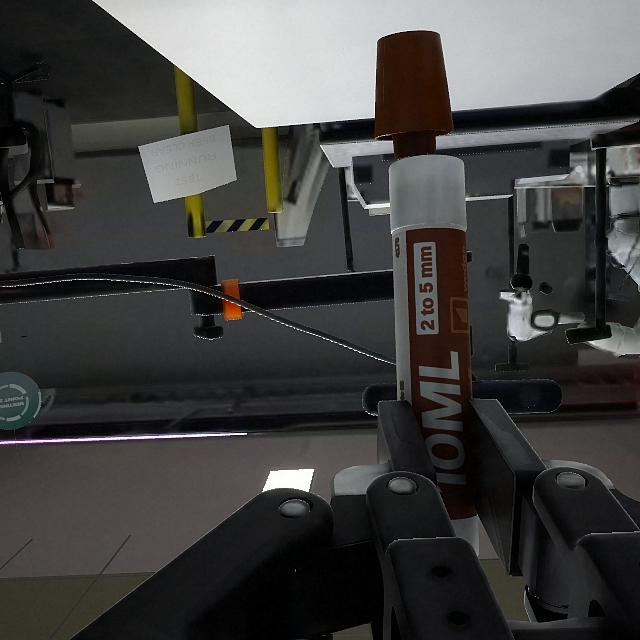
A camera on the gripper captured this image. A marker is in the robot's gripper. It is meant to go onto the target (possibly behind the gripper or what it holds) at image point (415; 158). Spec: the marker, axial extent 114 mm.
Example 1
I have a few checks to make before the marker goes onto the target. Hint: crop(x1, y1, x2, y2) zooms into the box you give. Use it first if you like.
crop(340, 90, 540, 290)
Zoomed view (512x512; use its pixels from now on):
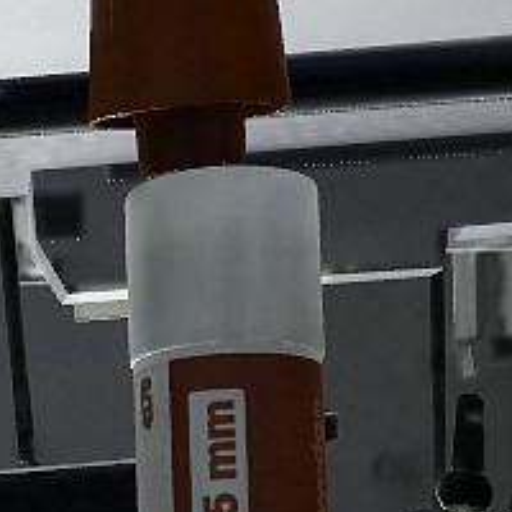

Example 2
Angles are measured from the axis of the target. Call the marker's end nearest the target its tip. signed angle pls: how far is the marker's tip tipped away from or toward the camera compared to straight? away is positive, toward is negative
+12.9°

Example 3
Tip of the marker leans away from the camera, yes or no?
Yes

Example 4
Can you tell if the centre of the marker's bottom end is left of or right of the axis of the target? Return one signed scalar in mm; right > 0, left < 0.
+2

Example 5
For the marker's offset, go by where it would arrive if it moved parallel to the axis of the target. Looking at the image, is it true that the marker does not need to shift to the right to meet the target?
Yes

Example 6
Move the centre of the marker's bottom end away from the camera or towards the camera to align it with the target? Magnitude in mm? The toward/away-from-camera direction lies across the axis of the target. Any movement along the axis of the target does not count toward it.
Hard to tell from this view: probably between 3 mm towards and 11 mm away. I'd look again from closer, or from another side.
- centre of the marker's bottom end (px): (220, 193)
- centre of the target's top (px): (192, 175)
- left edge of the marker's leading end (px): (124, 200)
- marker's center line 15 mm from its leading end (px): (226, 352)
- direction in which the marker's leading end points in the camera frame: [-0.02, -1.00, 0.09]
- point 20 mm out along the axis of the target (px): (204, 387)
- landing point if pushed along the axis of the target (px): (219, 171)
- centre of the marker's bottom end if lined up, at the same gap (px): (194, 197)
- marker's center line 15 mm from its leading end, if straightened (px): (229, 355)
